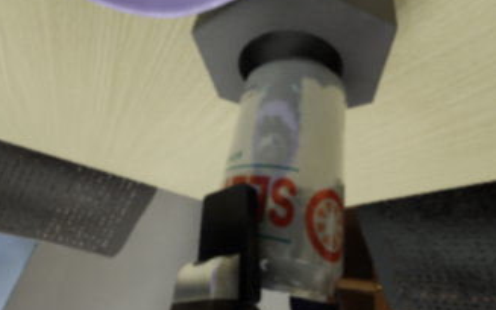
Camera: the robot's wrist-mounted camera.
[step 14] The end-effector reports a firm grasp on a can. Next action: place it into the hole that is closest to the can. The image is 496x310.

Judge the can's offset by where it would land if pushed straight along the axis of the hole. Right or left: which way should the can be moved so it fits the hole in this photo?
left

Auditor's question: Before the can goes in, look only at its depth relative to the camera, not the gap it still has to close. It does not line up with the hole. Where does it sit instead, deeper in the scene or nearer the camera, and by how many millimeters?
Deeper in the scene, 8 mm
